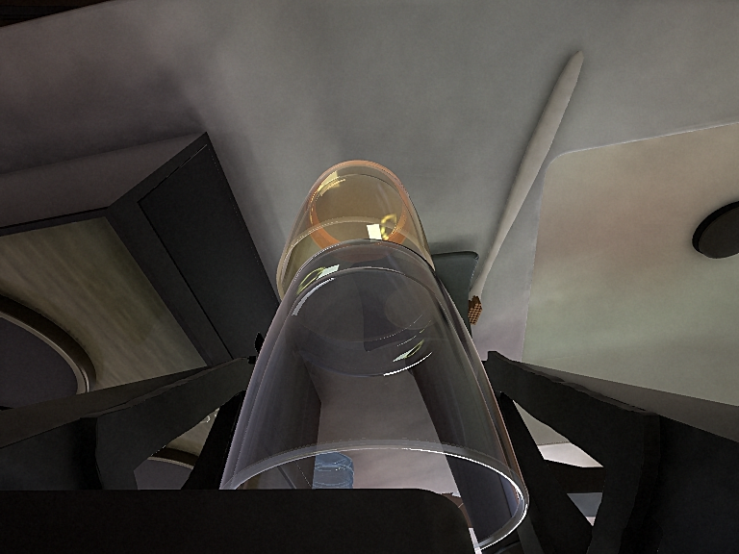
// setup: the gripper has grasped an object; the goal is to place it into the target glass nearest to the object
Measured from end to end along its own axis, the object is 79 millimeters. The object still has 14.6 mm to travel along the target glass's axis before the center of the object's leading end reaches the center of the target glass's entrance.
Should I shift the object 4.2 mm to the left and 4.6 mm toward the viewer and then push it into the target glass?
No. That move goes the wrong way. Shift the object 4.2 mm to the left and 4.6 mm away from the viewer. Then guide it straight in.

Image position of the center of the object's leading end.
(366, 302)

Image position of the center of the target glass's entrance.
(356, 288)

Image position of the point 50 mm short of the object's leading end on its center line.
(369, 411)

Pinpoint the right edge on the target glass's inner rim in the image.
(431, 289)

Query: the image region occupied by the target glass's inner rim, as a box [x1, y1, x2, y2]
[281, 222, 431, 339]

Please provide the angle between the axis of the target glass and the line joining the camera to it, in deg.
39°

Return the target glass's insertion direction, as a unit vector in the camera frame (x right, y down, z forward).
[-0.01, -0.60, 0.80]

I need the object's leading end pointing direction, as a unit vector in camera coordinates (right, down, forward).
[-0.03, -0.59, 0.81]

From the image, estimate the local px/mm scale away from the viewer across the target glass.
1.7

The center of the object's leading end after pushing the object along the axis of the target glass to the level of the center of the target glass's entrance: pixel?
(365, 280)
